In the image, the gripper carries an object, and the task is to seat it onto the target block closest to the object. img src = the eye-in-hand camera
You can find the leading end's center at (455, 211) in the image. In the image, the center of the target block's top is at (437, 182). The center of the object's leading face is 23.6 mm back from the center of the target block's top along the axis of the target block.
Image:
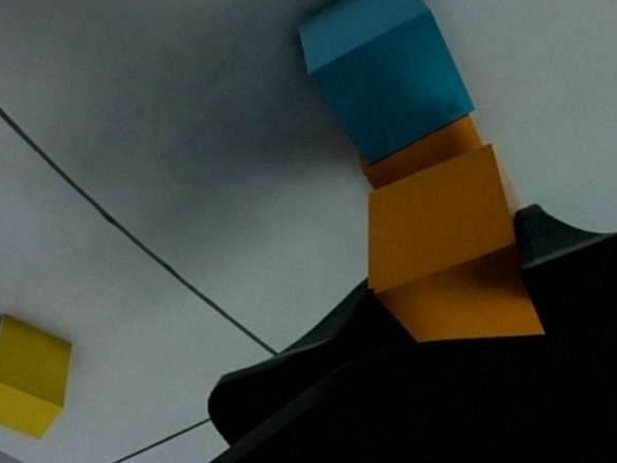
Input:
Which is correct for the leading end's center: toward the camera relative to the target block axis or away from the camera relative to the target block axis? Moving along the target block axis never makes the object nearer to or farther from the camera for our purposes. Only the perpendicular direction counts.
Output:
toward

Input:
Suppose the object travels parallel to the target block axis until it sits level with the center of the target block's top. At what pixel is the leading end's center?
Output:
(434, 168)

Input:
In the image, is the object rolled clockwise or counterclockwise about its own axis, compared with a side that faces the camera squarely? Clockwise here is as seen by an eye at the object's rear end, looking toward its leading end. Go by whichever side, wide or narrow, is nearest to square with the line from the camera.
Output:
counterclockwise

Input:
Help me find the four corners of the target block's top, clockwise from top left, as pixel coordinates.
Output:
(360, 170), (469, 113), (505, 193), (409, 242)

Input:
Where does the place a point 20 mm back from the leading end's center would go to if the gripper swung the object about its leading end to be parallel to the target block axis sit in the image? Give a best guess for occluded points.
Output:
(475, 255)

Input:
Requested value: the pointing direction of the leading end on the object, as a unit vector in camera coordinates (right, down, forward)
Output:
[-0.09, -0.68, 0.73]

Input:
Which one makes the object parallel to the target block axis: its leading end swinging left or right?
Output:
left

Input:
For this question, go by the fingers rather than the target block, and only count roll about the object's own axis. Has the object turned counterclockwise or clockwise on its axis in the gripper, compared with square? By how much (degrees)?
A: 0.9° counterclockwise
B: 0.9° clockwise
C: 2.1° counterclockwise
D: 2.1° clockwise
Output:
C

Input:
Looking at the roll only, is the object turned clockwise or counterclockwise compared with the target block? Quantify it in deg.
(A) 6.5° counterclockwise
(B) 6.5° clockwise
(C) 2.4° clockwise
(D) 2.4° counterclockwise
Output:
D

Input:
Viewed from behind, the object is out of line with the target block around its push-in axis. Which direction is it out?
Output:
Counterclockwise

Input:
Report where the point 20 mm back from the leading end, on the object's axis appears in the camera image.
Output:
(462, 258)
